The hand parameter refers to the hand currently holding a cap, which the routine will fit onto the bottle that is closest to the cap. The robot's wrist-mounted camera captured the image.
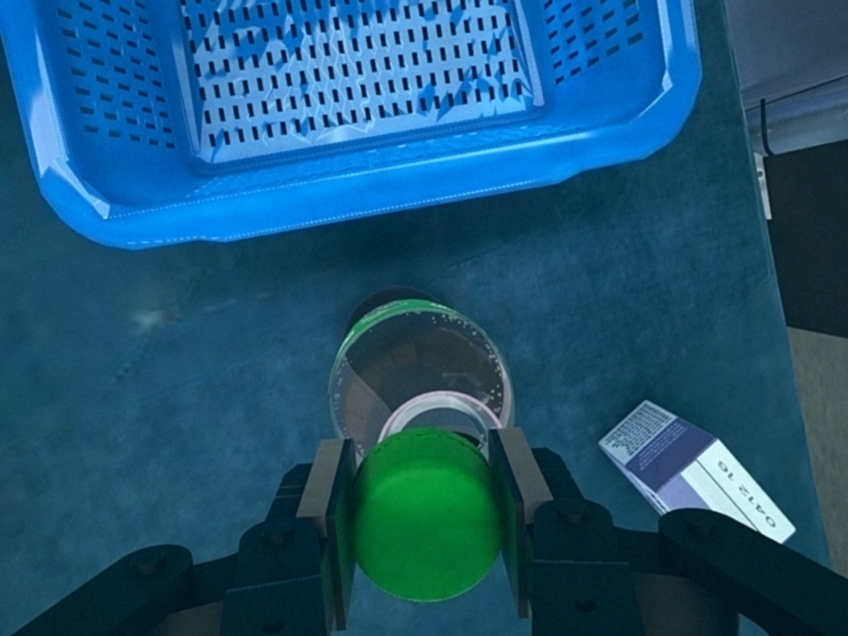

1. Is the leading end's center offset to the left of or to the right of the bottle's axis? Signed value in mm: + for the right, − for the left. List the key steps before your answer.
Leading end at (424,494), bottle at (450,478)
Gap along the axis ≈ 9.0 mm
Pushed straight on, it lands at (420,480)
Its miss has a component of 29.4 px to the left
Scale that way ≈ 4.45 px/mm
Offset = 29.4 / 4.45 = 6.6 mm
So: -6.6
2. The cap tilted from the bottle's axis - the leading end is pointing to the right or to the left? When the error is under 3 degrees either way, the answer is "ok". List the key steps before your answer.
Leading end at (424,494)
10 mm back along its center line: (425,518)
If it were straight, that would be at (428,512)
The difference has a component of 4.2 px to the left
At about 5.07 px/mm, that's 4.2 / 5.07 = 0.8 mm
Its tail end leans asin(0.8 / 10) = 5° that way, so its leading end points to the right
So: right
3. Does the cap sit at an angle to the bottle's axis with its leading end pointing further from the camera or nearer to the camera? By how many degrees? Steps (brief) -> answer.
If it were straight, the cap would be seen about 21° from end-on
It's seen about 27° from end-on
Its tail end leans 27 - 21 = 6° further from the camera, so its leading end points nearer to the camera
So: 6 degrees nearer
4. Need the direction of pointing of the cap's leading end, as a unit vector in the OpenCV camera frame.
[-0.03, -0.22, 0.97]
